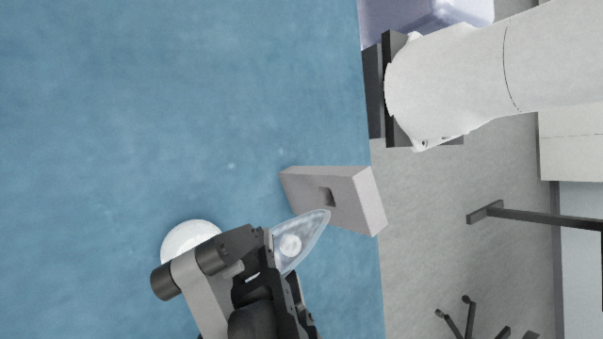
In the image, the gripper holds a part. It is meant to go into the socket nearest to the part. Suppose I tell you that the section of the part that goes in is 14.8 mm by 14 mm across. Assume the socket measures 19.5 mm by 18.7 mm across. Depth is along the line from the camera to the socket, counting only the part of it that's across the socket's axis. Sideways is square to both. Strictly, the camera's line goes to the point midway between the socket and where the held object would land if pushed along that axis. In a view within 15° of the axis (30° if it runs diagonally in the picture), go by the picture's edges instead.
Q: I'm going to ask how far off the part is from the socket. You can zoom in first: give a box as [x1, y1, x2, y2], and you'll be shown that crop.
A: [260, 150, 370, 260]
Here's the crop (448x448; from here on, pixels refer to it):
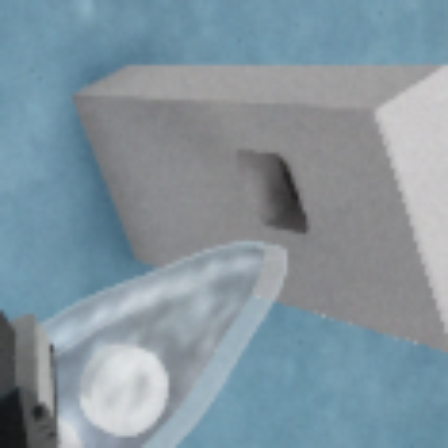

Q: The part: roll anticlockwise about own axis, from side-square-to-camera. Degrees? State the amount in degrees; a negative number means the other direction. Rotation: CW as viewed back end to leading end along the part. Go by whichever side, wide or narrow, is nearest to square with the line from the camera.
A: -26.4

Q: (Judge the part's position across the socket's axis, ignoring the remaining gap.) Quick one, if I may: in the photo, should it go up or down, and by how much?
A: Up, 10.3 mm

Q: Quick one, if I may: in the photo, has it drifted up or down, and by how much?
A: Down, 10.3 mm

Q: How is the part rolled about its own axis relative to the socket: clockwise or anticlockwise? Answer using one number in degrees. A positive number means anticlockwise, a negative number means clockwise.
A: 3.7

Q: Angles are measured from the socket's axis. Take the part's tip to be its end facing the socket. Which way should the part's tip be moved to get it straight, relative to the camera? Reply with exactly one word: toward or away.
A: away

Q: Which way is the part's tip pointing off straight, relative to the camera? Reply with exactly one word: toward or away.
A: toward

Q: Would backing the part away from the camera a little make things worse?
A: No

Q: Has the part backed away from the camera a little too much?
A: No

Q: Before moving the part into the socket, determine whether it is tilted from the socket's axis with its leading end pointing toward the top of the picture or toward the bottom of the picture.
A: up

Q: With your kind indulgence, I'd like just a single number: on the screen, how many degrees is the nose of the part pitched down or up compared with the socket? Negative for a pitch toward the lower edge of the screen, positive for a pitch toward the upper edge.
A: +5.3°

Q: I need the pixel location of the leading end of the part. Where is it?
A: [272, 248]

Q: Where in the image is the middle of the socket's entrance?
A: [271, 191]

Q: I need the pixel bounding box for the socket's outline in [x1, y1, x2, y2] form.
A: [231, 148, 312, 235]

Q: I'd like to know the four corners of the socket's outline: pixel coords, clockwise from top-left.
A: [231, 148], [284, 154], [312, 235], [259, 224]

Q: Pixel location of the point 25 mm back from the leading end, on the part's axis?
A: [185, 320]

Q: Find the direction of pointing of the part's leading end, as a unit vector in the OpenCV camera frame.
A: [0.74, -0.51, 0.44]

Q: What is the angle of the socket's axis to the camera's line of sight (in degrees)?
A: 58.8

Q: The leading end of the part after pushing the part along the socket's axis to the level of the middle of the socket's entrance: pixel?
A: [305, 225]

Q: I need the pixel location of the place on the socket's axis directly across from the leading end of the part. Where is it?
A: [237, 212]

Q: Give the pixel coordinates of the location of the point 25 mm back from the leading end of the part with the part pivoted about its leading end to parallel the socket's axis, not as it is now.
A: [181, 309]
